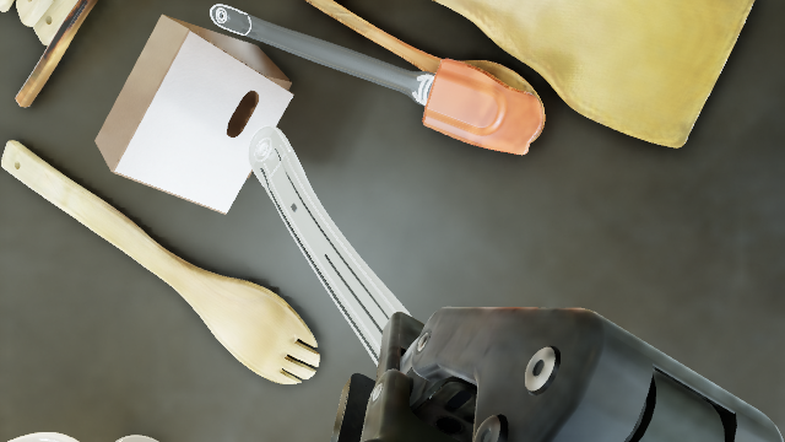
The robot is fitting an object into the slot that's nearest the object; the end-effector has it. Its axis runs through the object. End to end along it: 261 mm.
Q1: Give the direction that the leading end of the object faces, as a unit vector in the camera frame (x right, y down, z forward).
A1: [-0.48, -0.59, 0.65]

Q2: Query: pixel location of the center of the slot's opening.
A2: x=242, y=114

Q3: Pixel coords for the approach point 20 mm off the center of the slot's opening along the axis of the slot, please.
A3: x=258, y=126

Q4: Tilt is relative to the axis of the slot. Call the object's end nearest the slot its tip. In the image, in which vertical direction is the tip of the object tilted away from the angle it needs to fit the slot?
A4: Up

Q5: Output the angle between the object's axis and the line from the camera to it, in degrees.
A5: 33.7°

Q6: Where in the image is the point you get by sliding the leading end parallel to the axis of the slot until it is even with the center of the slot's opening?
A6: x=252, y=131

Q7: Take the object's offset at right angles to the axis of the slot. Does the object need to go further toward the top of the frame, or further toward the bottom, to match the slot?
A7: Further toward the top

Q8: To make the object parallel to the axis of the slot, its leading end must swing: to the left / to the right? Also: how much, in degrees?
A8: left, 5.2°

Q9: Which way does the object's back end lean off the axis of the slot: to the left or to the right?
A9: left

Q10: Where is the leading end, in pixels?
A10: x=256, y=135

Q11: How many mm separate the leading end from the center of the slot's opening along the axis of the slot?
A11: 6.3 mm

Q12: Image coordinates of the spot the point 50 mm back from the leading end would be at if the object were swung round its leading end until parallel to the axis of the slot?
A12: x=302, y=170
